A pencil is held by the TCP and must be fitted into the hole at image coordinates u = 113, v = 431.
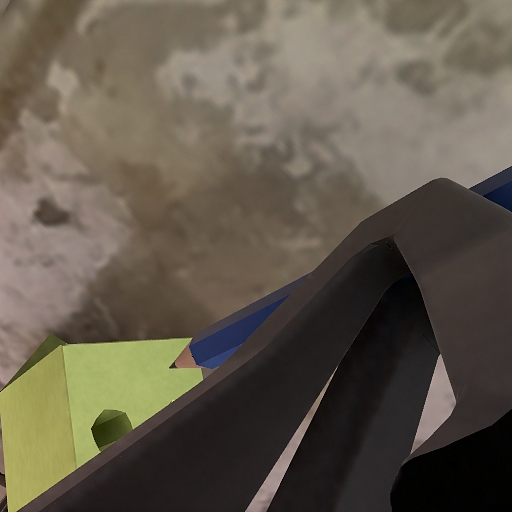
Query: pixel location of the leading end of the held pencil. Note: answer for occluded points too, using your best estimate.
(169, 367)
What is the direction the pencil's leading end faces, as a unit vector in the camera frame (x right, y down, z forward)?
[-0.68, 0.41, 0.60]
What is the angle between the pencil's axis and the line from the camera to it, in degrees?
40
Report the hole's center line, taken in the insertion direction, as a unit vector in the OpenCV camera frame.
[-0.62, 0.40, 0.67]
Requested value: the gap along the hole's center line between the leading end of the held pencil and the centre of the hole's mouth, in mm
33
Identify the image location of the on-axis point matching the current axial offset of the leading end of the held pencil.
(185, 400)
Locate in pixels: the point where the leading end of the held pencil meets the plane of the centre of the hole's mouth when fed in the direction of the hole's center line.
(100, 404)
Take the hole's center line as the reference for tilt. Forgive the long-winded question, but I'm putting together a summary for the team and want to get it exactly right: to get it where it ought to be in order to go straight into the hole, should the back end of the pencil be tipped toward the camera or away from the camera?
Toward
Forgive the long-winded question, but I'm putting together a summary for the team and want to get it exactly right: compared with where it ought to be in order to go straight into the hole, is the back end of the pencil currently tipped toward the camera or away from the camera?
Away
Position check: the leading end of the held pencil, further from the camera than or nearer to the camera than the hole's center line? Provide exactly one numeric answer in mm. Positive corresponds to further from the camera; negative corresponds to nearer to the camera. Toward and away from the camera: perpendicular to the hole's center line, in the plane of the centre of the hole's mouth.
0
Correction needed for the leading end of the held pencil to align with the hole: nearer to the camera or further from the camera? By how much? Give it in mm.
0 mm
